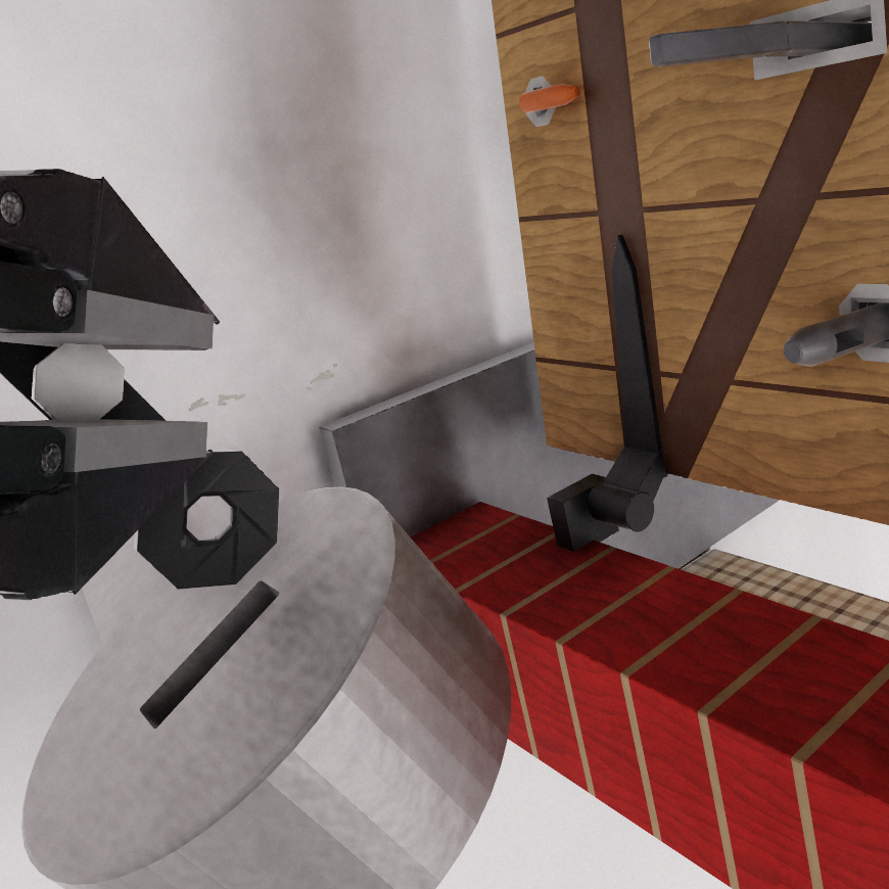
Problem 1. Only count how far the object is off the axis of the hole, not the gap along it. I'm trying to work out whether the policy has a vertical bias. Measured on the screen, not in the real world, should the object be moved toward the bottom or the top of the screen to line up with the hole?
Bottom

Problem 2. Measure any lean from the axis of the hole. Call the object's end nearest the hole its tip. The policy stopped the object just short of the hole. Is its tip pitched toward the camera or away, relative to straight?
Its tip is pitched toward the camera.

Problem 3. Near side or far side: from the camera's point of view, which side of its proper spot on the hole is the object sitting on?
Far side

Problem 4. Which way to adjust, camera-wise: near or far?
Near.

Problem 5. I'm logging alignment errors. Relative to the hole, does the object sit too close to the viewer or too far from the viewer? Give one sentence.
It sits too far from the viewer.
